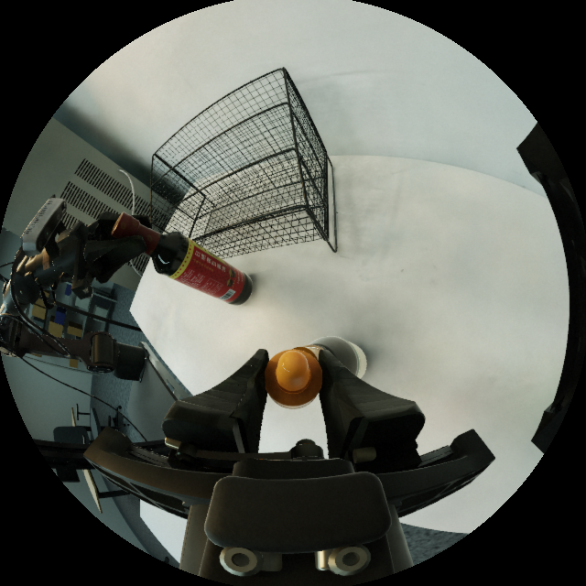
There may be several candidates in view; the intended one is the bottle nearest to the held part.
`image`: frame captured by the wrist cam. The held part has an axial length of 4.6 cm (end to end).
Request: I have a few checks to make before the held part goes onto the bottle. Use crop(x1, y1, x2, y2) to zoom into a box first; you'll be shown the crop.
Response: crop(200, 320, 350, 470)
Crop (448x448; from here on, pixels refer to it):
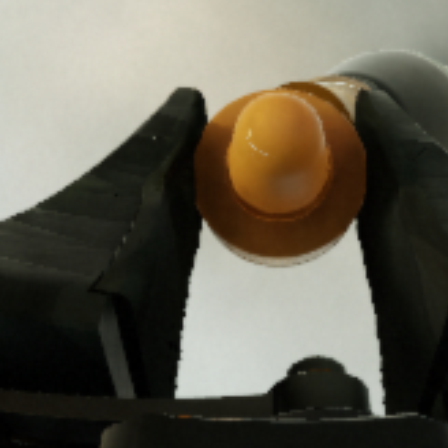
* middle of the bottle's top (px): [298, 139]
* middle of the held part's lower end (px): [279, 190]
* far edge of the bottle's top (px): [246, 145]
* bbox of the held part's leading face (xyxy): [199, 116, 358, 267]
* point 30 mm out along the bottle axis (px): [227, 139]
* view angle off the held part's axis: 10°
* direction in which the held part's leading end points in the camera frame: [0.00, 0.58, 0.82]
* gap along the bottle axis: 11.6 mm
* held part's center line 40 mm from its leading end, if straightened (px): [153, 208]
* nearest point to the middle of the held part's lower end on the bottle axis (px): [274, 139]
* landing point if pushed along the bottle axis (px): [302, 185]
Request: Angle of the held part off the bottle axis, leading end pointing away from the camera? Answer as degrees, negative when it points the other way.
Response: 27
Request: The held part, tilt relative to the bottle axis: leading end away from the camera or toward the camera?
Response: away
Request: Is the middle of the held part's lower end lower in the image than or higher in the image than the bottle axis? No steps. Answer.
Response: lower
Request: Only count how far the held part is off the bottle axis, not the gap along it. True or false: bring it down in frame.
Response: False
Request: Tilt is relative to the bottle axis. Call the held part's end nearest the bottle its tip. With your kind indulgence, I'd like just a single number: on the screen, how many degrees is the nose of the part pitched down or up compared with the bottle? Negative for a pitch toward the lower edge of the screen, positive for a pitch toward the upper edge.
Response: -13°
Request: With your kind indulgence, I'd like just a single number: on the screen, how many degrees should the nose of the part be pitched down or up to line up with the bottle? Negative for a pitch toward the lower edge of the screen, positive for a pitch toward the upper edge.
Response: +13°
